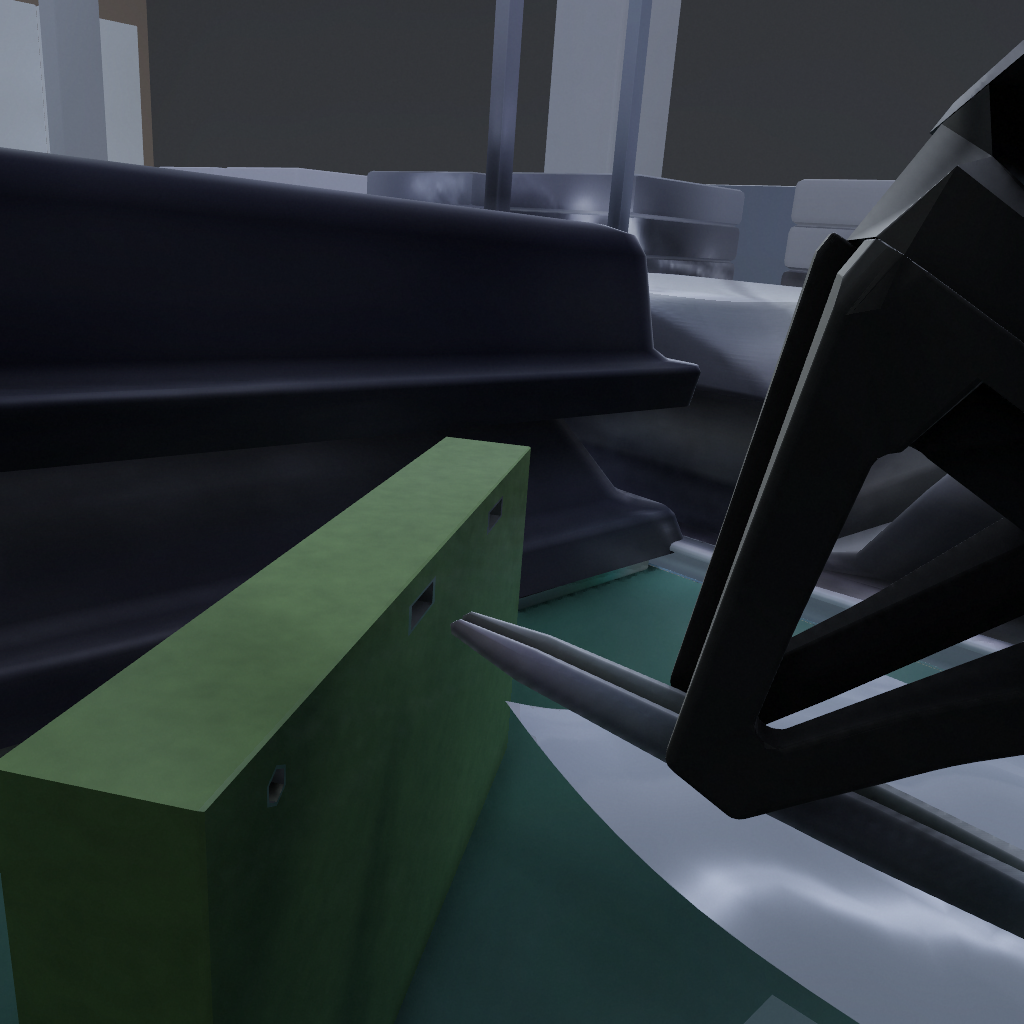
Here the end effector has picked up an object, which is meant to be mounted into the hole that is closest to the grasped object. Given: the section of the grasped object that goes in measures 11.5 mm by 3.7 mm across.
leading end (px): (455, 619)
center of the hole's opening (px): (422, 604)
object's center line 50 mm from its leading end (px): (731, 752)
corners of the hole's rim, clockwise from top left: (433, 580), (432, 603), (411, 630), (411, 606)
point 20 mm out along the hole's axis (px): (534, 622)
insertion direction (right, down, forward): [-0.97, -0.13, 0.18]
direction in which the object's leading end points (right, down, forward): [-0.90, -0.41, 0.15]
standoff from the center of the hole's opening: 7.1 mm
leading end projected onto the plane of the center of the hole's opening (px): (415, 613)
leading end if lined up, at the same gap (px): (461, 610)
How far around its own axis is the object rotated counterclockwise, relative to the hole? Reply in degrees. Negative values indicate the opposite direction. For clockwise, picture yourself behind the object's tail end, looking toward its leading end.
-6
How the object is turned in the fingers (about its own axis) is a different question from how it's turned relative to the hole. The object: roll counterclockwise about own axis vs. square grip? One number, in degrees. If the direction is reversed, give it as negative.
-7
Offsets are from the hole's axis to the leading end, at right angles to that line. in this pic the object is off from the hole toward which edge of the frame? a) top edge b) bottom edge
b
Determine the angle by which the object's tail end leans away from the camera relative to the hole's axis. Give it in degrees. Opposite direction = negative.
3
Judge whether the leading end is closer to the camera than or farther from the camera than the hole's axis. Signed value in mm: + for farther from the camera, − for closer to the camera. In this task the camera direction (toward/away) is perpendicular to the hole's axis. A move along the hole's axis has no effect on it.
-3.5
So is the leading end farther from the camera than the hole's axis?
no
